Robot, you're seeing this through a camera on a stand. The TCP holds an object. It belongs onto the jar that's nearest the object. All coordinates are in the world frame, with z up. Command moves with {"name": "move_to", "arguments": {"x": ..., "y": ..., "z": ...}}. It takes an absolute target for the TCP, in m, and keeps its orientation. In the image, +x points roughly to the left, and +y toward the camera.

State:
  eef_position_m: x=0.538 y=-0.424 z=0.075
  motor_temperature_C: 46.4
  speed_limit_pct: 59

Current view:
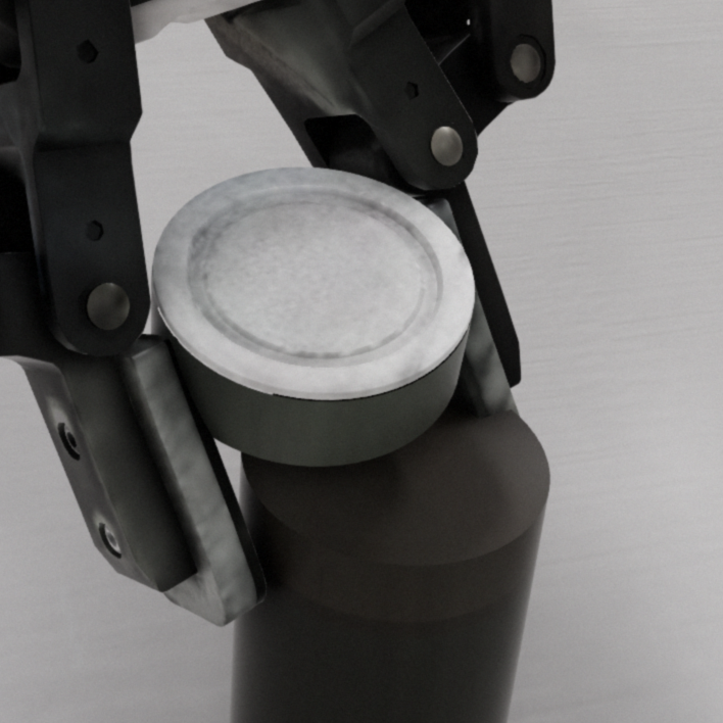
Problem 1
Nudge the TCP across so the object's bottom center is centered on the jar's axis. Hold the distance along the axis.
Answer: {"name": "move_to", "arguments": {"x": 0.526, "y": -0.417, "z": 0.075}}
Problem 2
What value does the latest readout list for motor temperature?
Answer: 46.4 C
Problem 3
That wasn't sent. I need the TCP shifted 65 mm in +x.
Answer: {"name": "move_to", "arguments": {"x": 0.603, "y": -0.424, "z": 0.075}}
